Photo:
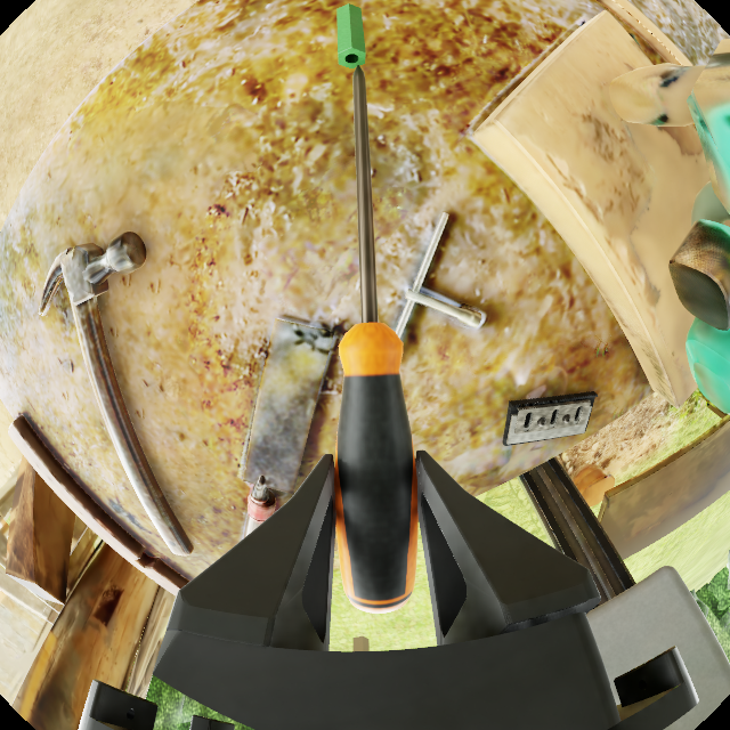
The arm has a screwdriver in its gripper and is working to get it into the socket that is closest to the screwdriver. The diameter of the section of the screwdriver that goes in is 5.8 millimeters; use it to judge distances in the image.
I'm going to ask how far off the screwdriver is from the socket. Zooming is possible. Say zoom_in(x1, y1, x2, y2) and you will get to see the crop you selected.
zoom_in(290, 10, 410, 130)
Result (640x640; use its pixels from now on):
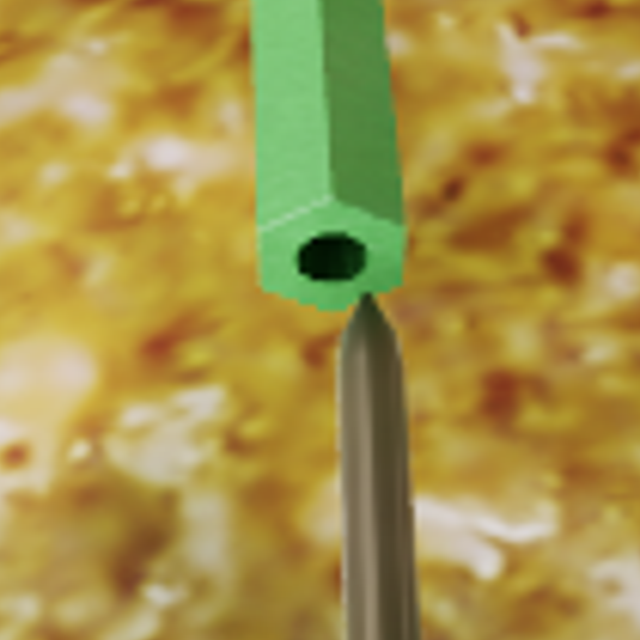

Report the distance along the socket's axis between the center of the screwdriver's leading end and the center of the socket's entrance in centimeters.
0.13 cm

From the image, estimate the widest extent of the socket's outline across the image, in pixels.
74 px

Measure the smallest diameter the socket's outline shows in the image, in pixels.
50 px

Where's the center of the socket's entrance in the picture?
(331, 258)

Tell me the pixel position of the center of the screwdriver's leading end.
(366, 295)

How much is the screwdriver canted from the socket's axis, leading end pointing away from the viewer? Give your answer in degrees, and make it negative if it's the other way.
1

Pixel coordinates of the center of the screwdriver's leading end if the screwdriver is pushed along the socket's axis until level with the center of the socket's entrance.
(366, 287)

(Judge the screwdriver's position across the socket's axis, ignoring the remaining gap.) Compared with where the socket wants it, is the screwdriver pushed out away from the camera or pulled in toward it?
Pushed out

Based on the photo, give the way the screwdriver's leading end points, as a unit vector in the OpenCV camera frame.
[-0.04, -1.00, -0.01]

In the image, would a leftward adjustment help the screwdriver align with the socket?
Yes

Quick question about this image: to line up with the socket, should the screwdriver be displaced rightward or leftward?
It should be displaced leftward.

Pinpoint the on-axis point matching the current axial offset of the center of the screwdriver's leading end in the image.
(332, 266)

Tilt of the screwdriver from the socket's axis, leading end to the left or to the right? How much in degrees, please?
Right, 1 deg

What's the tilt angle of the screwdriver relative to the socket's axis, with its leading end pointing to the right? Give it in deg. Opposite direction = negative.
1

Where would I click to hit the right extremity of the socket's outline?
(369, 256)

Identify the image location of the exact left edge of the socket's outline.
(294, 261)
